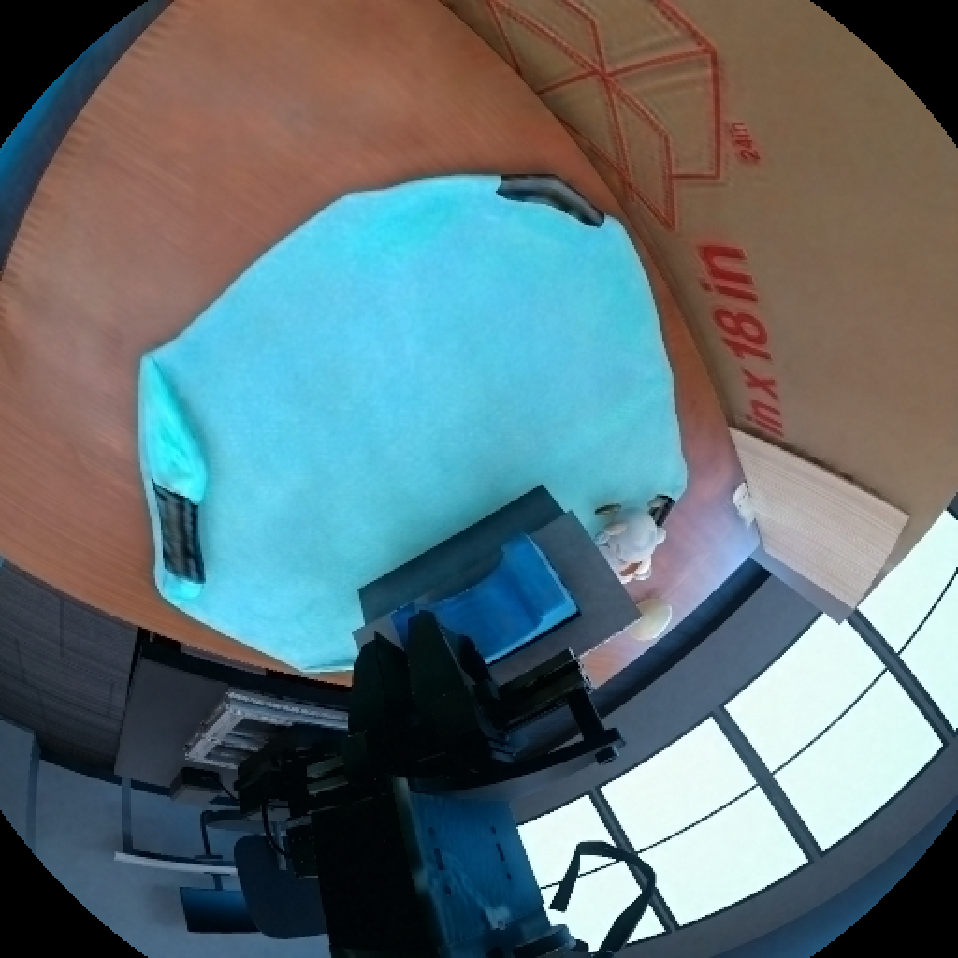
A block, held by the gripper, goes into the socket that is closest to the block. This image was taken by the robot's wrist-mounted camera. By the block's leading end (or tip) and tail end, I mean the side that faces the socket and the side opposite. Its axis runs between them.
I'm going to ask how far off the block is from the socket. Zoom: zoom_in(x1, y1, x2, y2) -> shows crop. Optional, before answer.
zoom_in(290, 450, 590, 750)
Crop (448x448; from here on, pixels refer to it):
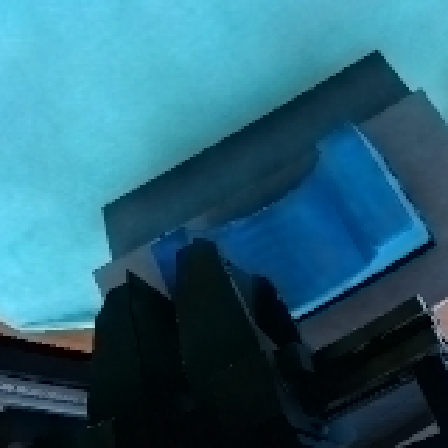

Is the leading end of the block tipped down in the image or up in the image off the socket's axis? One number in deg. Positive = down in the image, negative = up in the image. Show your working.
Leading end at [311, 251]
20 mm back along its center line: [286, 242]
If it were straight, that would be at [294, 239]
The difference has a component of 2.2 px down in the image
At about 4.03 px/mm, that's 2.2 / 4.03 = 0.5 mm
Its tail end leans asin(0.5 / 20) = 1° that way, so its leading end points up in the image
=> -1

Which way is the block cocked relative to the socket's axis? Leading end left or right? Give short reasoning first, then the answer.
Leading end at [311, 251]
20 mm back along its center line: [286, 242]
If it were straight, that would be at [294, 239]
The difference has a component of 8.6 px left
At about 4.05 px/mm, that's 8.6 / 4.05 = 2.1 mm
Its tail end leans asin(2.1 / 20) = 6° that way, so its leading end points right
=> right

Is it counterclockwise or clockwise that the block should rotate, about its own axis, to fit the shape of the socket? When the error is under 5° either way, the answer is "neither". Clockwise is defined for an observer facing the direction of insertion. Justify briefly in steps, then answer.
Across its leading end, its midline runs from [222, 300] to [404, 194]
Matched to the socket, that would run from [222, 300] to [404, 194]
So it's rolled about 0°
=> neither

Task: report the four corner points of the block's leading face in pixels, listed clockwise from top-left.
[202, 256], [377, 150], [432, 239], [244, 346]

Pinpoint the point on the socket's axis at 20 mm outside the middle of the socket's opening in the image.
[298, 242]

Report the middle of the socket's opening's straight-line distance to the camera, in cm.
17.0 cm

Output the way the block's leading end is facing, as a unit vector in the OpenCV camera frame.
[0.34, 0.42, 0.84]

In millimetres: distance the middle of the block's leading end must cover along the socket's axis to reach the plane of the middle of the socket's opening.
Hard to tell when looking along the axis: about 2 to 20 mm. A side view would help.

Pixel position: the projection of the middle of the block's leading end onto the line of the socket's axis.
[310, 250]

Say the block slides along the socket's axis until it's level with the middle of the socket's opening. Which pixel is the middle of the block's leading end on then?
[314, 253]
